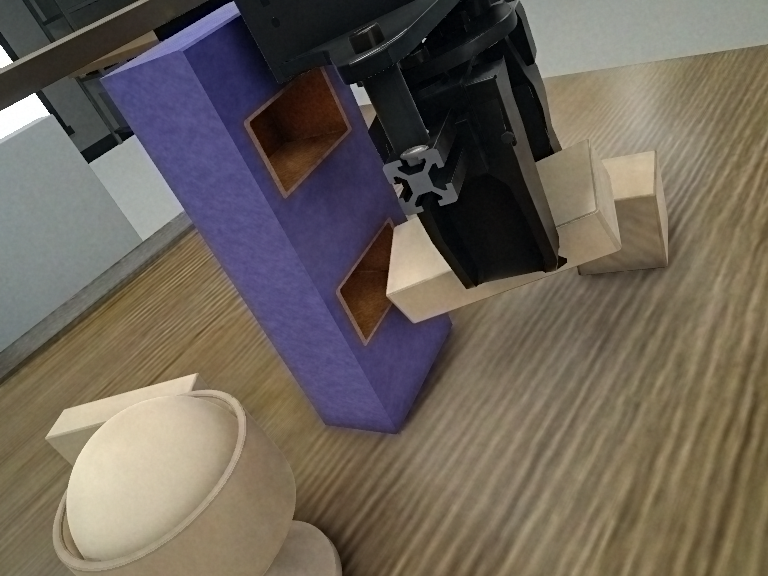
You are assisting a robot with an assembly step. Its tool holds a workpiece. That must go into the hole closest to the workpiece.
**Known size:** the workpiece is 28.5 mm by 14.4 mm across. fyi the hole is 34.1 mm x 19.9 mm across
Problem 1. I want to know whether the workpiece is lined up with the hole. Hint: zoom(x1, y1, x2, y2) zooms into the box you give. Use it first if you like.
zoom(220, 140, 640, 560)
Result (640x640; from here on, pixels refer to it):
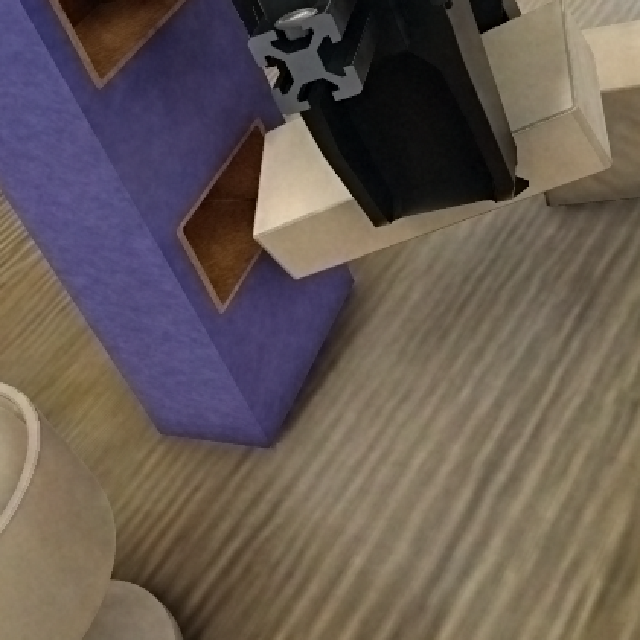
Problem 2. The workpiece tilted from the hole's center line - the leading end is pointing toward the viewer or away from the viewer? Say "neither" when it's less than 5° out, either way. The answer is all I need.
neither
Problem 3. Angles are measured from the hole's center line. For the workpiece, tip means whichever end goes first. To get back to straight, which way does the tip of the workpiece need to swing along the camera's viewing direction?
Away from the camera
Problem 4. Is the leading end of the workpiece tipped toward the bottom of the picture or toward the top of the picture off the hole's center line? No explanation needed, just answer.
Down
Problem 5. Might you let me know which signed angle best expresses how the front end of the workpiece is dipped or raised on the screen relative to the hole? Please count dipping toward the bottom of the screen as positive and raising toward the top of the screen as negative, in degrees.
+18°
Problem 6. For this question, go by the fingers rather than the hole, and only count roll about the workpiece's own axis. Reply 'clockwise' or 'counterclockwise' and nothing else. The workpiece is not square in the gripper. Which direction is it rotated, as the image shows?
counterclockwise
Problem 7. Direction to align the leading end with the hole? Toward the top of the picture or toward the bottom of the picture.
Down
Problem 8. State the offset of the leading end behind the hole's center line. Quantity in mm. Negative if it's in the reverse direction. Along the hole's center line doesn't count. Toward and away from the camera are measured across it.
-2.1
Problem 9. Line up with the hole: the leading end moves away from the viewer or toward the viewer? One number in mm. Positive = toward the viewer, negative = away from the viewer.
-2.1
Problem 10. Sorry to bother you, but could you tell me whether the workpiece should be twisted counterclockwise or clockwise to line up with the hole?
Clockwise
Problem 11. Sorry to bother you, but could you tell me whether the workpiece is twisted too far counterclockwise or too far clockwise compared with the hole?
Counterclockwise
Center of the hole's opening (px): (241, 212)
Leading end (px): (278, 204)
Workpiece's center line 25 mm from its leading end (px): (392, 158)
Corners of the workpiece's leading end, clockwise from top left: (264, 130), (304, 175), (293, 283), (248, 239)
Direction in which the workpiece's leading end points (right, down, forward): [-0.80, 0.32, 0.50]
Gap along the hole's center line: 10.2 mm
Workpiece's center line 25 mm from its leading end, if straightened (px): (397, 200)
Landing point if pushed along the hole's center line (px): (234, 206)
